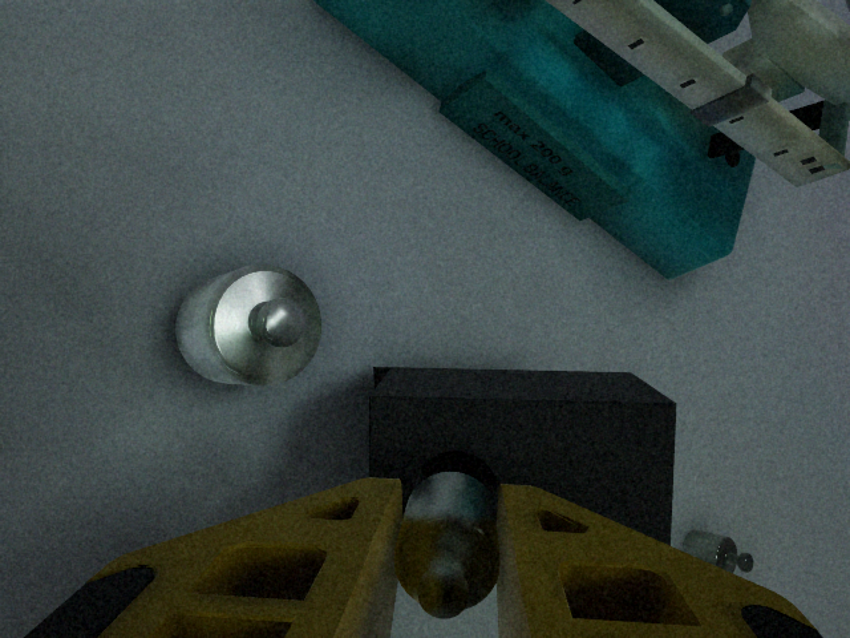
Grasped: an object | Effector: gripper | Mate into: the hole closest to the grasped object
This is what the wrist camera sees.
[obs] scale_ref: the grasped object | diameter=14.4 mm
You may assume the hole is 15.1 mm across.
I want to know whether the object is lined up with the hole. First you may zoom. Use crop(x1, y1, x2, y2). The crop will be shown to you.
crop(340, 388, 590, 638)
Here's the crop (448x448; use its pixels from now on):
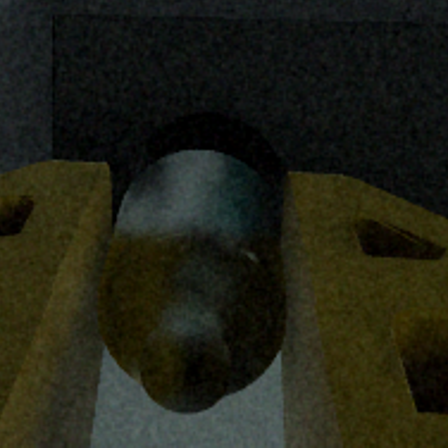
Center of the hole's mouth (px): (208, 184)
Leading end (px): (201, 225)
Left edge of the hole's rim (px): (134, 177)
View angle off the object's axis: 26°
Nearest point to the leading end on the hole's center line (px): (203, 254)
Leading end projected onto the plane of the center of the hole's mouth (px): (206, 159)
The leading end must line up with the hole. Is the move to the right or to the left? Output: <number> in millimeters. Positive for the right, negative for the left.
0.4
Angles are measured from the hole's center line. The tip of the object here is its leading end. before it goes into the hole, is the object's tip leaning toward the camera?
yes
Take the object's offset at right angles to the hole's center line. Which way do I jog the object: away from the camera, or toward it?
away
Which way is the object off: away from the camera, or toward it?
toward
